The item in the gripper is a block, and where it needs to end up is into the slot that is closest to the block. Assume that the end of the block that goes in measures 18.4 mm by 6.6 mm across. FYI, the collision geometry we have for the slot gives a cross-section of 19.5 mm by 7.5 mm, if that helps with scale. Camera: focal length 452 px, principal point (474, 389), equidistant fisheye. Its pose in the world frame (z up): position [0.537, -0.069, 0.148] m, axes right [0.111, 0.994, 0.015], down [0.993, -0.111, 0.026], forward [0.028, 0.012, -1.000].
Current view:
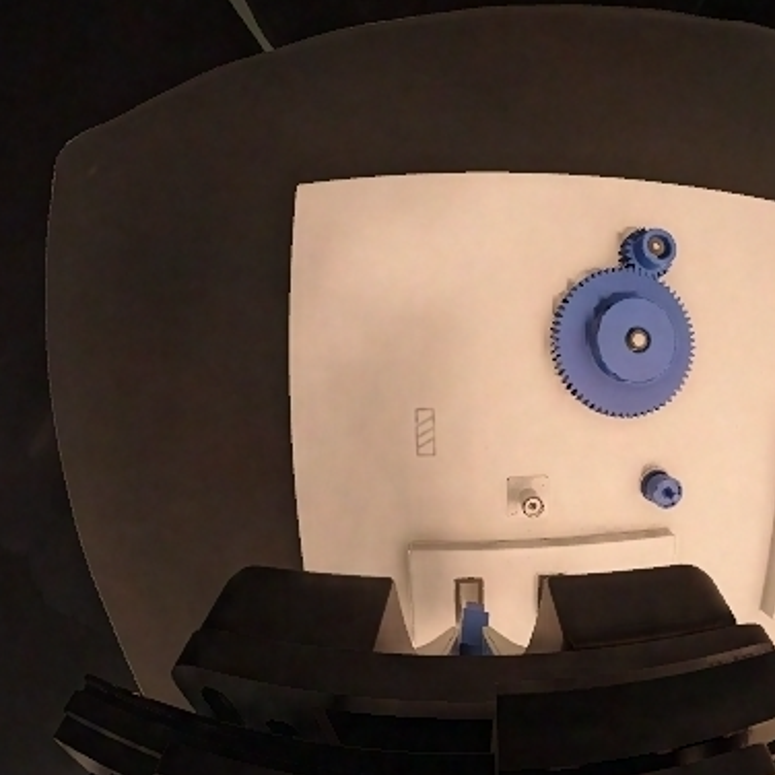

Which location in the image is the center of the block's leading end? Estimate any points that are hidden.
(469, 622)
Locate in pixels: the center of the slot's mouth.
(469, 602)
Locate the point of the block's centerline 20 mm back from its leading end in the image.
(470, 648)
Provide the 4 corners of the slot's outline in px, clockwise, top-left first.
(459, 583), (477, 582), (478, 621), (461, 621)
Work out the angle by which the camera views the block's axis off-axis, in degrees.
27 deg
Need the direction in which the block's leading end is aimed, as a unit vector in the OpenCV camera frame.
[-0.02, 0.04, 1.00]
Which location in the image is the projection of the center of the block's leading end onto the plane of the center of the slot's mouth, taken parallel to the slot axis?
(469, 599)
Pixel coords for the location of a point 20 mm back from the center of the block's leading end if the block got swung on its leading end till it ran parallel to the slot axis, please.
(469, 651)
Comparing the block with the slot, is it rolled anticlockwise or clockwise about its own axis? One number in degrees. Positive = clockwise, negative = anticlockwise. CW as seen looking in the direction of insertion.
+14
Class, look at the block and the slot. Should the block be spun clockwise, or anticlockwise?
anticlockwise
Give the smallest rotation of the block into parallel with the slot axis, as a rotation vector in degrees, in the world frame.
[1, 4, 0]
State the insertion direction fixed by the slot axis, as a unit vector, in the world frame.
[0.00, 0.00, -1.00]
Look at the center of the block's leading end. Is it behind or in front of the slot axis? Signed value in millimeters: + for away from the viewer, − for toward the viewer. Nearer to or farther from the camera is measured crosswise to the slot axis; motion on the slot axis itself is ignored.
-1.7
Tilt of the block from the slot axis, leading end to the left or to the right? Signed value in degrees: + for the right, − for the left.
0
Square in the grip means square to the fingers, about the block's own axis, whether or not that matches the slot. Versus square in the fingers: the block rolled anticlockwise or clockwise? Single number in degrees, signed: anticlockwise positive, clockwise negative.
-13
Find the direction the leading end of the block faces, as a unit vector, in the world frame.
[0.07, -0.01, -1.00]
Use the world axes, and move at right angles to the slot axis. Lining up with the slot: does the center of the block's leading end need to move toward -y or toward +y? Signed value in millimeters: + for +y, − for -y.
-0.1
